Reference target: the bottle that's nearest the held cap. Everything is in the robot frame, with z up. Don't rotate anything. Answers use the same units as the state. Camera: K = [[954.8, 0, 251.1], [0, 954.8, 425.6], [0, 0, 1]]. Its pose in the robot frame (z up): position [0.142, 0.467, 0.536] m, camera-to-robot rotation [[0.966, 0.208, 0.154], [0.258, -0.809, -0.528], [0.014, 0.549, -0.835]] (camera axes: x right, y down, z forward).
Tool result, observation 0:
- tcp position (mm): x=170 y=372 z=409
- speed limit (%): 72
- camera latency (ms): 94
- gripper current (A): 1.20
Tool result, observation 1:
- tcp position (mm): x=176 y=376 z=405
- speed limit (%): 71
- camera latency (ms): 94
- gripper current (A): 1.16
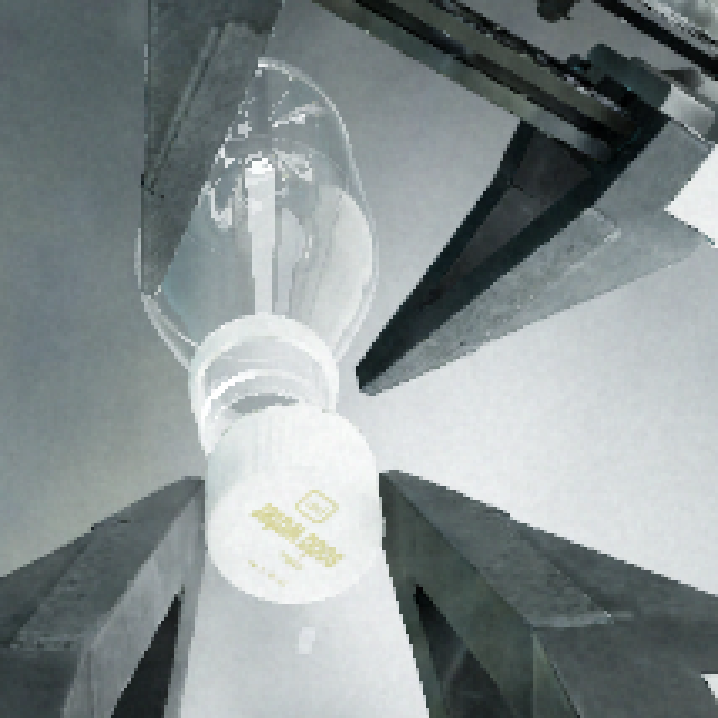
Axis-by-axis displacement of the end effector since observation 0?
x=6 y=4 z=-4
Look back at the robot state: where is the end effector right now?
x=176 y=376 z=405
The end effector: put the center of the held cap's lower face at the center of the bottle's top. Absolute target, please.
x=173 y=372 z=390
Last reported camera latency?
94 ms
